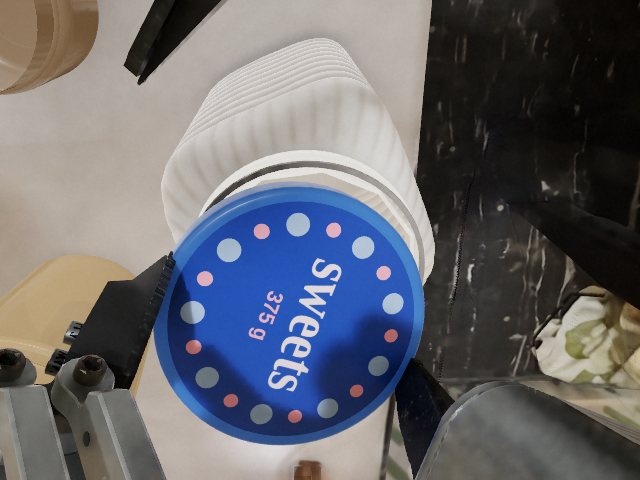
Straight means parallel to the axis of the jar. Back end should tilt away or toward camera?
away
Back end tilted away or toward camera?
toward
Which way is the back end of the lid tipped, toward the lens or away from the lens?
Toward the lens
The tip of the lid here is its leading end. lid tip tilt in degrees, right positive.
-8
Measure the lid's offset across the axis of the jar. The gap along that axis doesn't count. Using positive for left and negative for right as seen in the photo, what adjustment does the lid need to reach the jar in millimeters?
-6.0 mm
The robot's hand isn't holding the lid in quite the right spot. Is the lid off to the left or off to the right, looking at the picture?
It's off to the left.
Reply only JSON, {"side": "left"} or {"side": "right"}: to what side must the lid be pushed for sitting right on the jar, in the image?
{"side": "right"}
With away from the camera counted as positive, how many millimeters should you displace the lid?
-5.6 mm
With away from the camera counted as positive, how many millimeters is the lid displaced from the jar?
5.6 mm
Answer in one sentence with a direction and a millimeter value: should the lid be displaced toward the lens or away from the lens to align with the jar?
It should be displaced 5.6 mm toward the lens.
